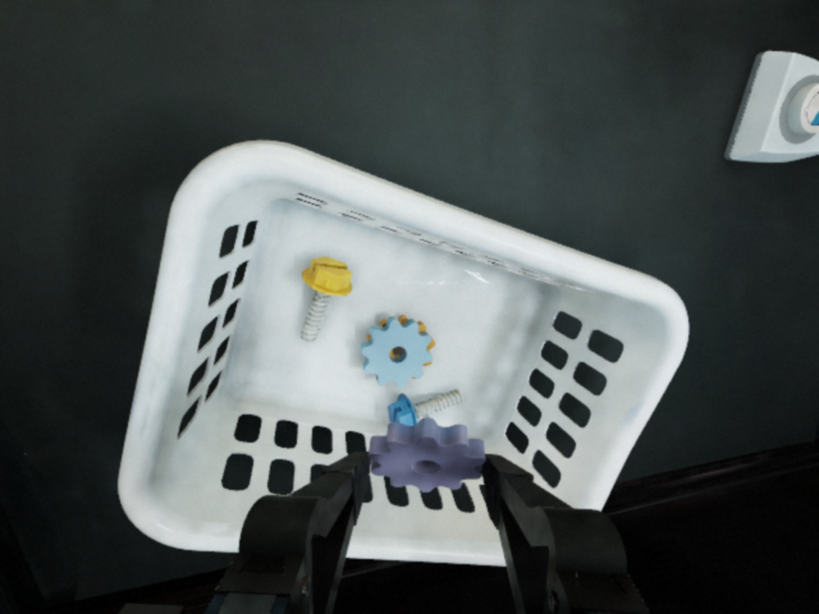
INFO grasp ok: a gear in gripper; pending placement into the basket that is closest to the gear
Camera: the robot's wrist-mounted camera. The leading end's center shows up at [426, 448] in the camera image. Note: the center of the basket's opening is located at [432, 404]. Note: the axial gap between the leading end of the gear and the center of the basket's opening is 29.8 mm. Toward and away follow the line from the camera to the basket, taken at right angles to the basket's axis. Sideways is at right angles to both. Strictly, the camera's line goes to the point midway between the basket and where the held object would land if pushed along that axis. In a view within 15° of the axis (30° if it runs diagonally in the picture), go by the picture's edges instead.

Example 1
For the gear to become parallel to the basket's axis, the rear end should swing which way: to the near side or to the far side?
Near side
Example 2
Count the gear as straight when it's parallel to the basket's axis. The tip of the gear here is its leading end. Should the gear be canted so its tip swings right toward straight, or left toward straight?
Left
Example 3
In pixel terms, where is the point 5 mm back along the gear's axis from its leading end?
[426, 458]
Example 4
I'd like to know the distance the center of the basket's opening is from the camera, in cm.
22.6 cm
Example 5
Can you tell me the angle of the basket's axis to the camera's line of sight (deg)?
36
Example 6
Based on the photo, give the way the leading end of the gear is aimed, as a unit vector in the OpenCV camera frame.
[0.05, -0.68, 0.73]
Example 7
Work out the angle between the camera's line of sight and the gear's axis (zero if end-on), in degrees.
62
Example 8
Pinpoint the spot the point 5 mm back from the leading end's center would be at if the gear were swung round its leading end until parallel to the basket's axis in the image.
[429, 455]
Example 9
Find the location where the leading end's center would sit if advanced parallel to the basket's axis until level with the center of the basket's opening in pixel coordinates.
[411, 413]
